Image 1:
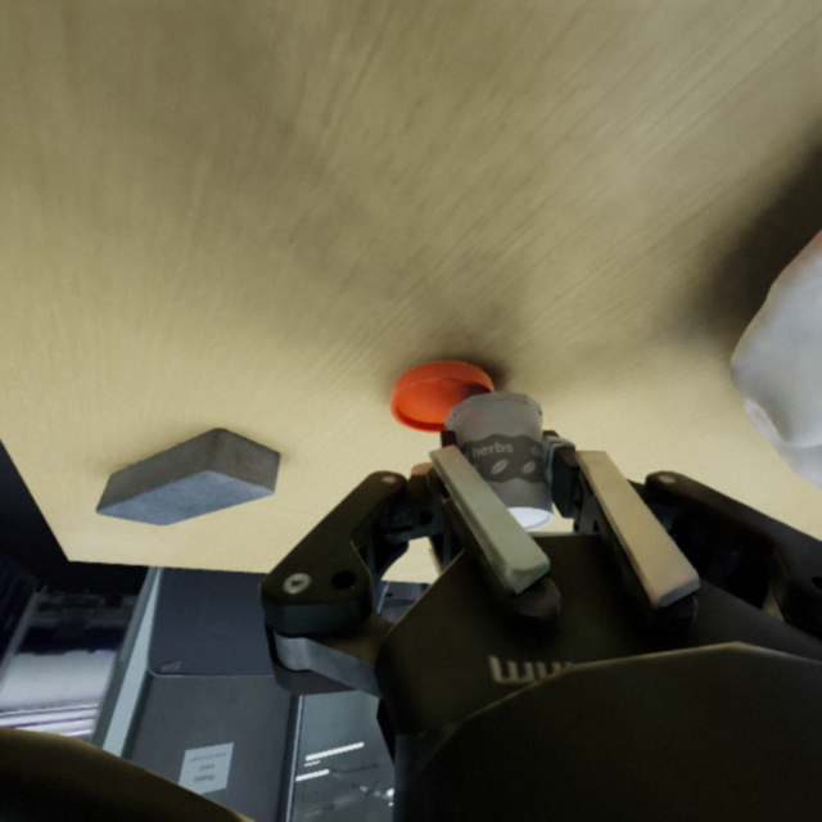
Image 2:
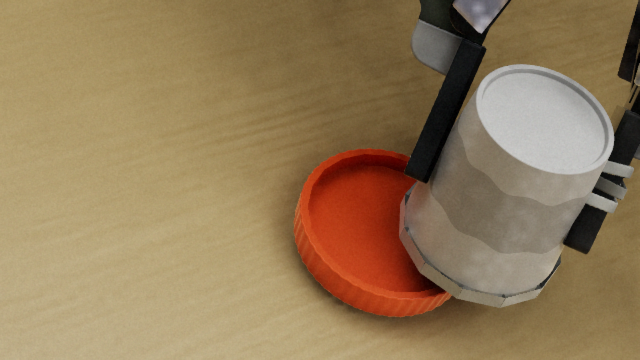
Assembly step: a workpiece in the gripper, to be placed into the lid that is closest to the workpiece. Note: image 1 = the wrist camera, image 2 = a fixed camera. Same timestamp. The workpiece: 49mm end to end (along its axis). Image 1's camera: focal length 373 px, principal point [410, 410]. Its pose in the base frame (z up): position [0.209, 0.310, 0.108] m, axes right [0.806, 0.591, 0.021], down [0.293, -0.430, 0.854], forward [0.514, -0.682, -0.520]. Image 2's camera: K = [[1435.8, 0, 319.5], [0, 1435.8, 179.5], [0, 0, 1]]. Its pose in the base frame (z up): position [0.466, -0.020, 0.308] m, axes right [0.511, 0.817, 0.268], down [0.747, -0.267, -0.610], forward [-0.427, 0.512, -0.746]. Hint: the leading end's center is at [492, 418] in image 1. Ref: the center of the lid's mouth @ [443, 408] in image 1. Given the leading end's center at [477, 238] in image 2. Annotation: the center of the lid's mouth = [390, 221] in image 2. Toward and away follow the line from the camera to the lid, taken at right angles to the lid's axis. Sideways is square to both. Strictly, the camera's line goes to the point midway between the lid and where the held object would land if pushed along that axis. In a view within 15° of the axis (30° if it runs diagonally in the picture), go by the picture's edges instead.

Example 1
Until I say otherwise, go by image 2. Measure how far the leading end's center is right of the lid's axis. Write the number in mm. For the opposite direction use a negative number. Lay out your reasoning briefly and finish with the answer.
Leading end at [477, 238], lid at [390, 221]
Gap along the axis ≈ 7.4 mm
Pushed straight in, it lands at [467, 253]
Its miss has a component of 83.5 px right
Scale that way ≈ 3.65 px/mm
Offset = 83.5 / 3.65 = 22.9 mm
Final answer: 22.9
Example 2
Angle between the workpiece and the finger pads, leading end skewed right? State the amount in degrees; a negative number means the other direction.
-1
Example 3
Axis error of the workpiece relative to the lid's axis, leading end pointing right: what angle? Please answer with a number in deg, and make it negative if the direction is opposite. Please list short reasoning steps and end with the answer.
Leading end at [477, 238]
30 mm back along its center line: [517, 167]
If it were straight, that would be at [518, 170]
The difference has a component of 2.1 px left
At about 3.93 px/mm, that's 2.1 / 3.93 = 0.5 mm
Its tail end leans asin(0.5 / 30) = 1° that way, so its leading end points right
Final answer: 1
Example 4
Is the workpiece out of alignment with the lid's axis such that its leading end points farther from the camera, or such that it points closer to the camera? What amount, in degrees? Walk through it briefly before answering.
Leading end at [477, 238]
30 mm back along its center line: [517, 167]
If it were straight, that would be at [518, 170]
The difference has a component of 2.0 px farther from the camera
At about 2.73 px/mm, that's 2.0 / 2.73 = 0.7 mm
Its tail end leans asin(0.7 / 30) = 1° that way, so its leading end points closer to the camera
Final answer: Closer, 1 degree
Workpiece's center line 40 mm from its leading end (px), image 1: [504, 499]
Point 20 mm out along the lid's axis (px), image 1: [445, 445]
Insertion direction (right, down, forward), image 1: [-0.02, -0.85, 0.52]
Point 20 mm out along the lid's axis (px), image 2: [413, 176]
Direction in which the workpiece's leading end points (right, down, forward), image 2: [-0.26, 0.63, 0.73]
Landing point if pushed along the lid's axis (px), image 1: [490, 405]
